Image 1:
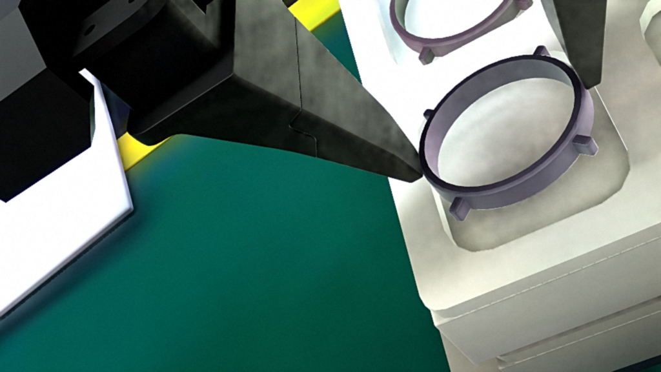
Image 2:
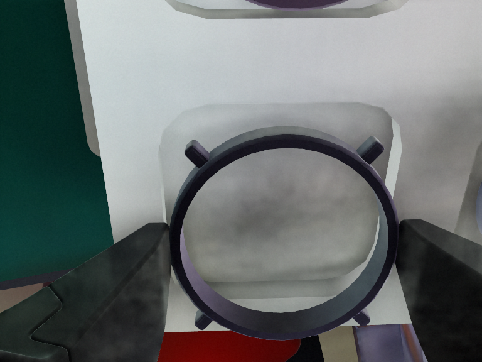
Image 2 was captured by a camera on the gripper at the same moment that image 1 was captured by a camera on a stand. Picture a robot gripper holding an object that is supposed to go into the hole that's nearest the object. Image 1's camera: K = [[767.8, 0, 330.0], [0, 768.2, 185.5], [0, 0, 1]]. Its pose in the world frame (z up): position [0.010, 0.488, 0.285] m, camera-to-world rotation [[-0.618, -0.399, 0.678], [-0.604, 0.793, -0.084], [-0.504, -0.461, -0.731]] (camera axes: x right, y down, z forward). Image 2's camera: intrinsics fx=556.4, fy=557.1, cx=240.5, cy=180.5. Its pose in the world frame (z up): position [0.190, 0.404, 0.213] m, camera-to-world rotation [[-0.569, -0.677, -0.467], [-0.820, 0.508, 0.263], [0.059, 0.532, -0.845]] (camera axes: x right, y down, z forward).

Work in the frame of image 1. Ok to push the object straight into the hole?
No. Tilt the object's back end 11° towards the camera, pivoting on its leading end. Then slide it straight in.
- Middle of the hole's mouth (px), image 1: (514, 146)
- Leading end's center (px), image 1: (507, 138)
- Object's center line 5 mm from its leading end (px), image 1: (499, 126)
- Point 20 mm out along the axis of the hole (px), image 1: (488, 107)
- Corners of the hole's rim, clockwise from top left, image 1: (409, 118), (571, 37), (646, 185), (453, 266)
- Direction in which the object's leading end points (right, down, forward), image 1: [0.56, 0.58, 0.59]
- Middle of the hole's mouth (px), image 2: (278, 210)
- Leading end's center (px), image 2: (281, 230)
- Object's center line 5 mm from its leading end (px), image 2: (283, 241)
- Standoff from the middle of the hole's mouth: 6 mm
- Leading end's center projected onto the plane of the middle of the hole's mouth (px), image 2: (278, 213)
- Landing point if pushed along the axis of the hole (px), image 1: (515, 149)
